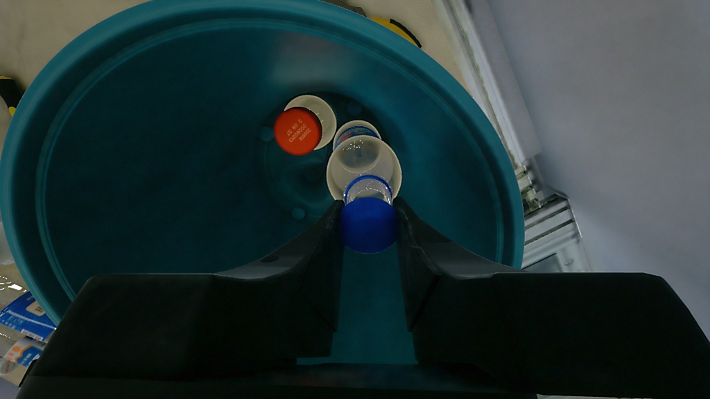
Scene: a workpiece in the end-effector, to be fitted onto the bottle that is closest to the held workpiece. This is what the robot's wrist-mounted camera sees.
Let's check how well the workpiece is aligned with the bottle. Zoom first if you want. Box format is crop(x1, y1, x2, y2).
crop(310, 180, 410, 280)
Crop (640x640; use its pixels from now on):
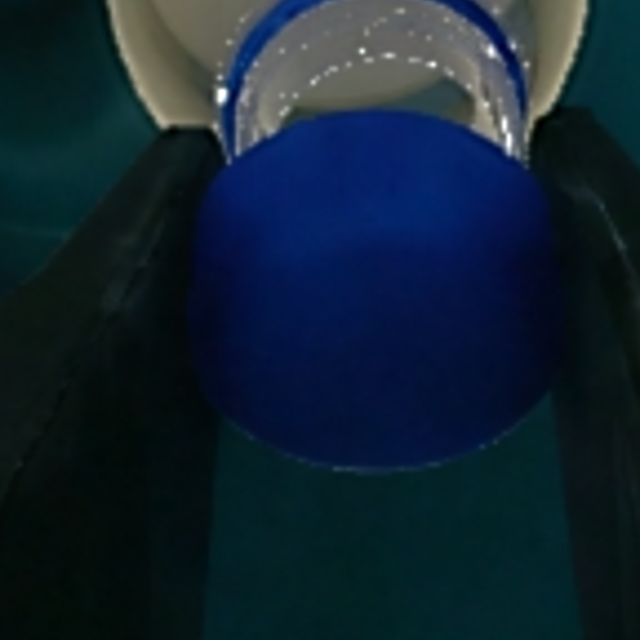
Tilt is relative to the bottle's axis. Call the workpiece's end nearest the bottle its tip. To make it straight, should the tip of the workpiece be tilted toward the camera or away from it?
The tip should be tilted 16° away from the camera.
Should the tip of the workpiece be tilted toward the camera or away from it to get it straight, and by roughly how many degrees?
Away from the camera, 16°
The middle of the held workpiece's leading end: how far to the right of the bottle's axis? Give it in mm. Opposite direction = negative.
-2.3
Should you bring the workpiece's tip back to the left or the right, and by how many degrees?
The left, 6°
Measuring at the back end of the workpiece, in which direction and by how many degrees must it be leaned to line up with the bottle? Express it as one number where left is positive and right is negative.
-6°
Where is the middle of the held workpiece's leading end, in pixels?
(373, 248)
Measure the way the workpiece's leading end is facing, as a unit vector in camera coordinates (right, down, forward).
[0.02, -0.63, 0.77]
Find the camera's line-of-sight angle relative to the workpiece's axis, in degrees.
44°
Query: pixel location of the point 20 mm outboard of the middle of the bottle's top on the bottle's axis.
(406, 270)
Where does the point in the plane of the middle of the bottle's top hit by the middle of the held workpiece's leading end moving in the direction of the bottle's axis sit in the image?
(361, 177)
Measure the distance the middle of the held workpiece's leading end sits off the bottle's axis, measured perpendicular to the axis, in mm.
2.3 mm
